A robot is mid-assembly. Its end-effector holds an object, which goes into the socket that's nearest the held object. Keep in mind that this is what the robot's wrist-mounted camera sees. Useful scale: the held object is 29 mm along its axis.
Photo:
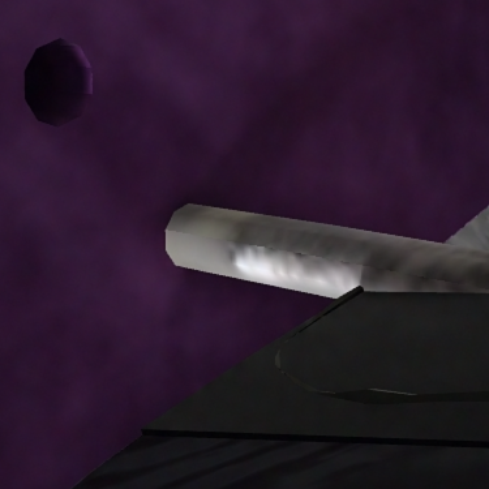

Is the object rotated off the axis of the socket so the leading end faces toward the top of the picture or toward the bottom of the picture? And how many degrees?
Down, 1°
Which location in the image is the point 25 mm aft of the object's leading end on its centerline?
(460, 289)
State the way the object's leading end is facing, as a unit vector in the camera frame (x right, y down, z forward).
[-0.70, -0.07, 0.71]
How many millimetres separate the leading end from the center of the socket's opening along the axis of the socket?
0.4 mm
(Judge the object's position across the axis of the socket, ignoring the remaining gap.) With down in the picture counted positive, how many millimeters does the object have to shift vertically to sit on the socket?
-9.3 mm
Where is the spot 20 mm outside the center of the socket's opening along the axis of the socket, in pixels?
(285, 104)
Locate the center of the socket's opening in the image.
(59, 82)
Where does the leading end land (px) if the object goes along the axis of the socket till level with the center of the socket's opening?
(185, 235)
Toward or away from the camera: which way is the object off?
Away from the camera
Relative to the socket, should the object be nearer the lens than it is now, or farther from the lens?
Nearer
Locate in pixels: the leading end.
(189, 235)
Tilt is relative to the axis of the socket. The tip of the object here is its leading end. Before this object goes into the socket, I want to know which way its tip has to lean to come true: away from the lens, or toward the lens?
Toward the lens
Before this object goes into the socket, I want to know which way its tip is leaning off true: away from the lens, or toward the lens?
Away from the lens
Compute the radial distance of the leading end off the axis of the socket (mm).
17.0 mm
